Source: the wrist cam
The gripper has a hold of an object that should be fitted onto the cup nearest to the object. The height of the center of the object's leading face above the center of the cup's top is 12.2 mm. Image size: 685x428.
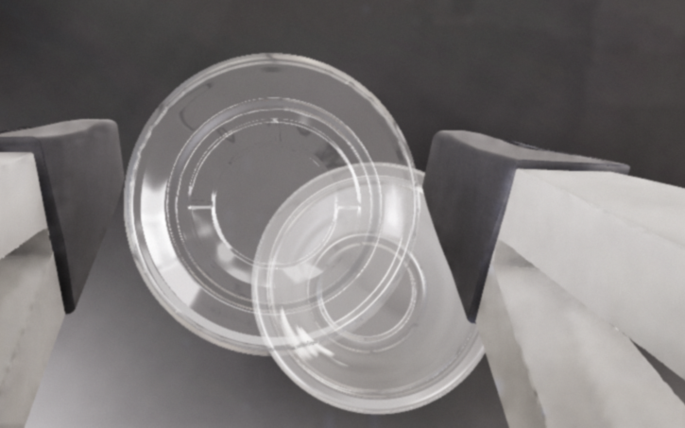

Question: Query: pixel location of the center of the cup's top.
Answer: [376, 284]

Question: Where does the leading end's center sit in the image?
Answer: [274, 204]

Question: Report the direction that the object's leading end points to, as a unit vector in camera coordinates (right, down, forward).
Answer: [-0.08, 0.00, 1.00]

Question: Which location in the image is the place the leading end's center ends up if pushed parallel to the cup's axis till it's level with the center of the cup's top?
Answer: [279, 215]

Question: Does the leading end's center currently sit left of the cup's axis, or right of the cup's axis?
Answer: Left

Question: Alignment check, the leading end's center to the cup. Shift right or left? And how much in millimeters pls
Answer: 17 mm right

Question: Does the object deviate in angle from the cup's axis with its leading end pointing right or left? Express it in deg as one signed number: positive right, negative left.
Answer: -5.1

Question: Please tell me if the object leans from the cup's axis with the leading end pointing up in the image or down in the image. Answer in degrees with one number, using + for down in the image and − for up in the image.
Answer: -9.5

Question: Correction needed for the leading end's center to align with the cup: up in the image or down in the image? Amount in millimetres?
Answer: 12 mm down

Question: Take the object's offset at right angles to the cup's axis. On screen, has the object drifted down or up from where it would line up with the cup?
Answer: Up

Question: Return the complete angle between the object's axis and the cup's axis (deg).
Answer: 10.8
